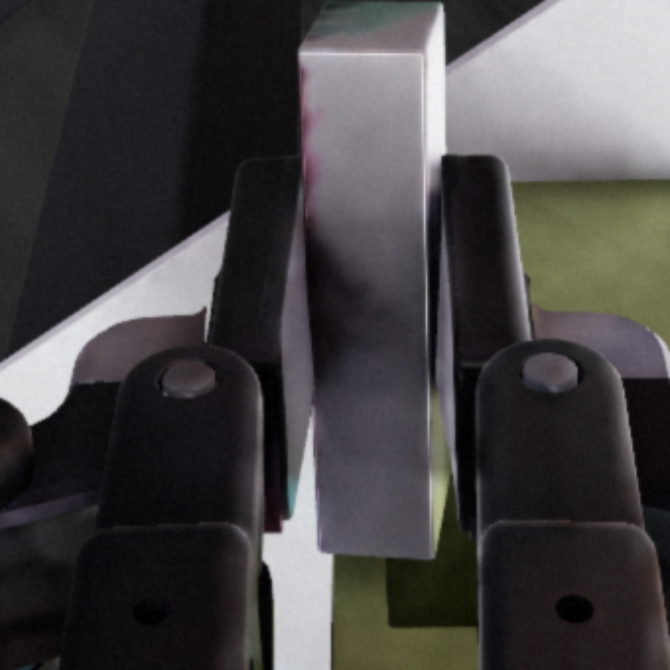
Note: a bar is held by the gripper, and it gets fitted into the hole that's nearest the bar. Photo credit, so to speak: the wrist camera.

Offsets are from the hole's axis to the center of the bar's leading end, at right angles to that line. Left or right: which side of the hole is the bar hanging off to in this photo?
left
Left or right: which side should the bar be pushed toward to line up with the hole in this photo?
right
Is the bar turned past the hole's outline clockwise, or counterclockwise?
clockwise
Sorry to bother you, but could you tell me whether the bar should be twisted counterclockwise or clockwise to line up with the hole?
Counterclockwise
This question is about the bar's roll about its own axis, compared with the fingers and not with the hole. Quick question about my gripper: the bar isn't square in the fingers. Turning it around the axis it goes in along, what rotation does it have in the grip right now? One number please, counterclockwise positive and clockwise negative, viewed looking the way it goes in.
-8°
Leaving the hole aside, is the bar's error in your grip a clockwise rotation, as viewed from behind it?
Yes
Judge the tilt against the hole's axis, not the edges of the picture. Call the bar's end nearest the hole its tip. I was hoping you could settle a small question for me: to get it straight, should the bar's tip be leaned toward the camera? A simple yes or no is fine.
No
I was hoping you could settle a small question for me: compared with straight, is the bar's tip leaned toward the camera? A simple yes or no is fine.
Yes
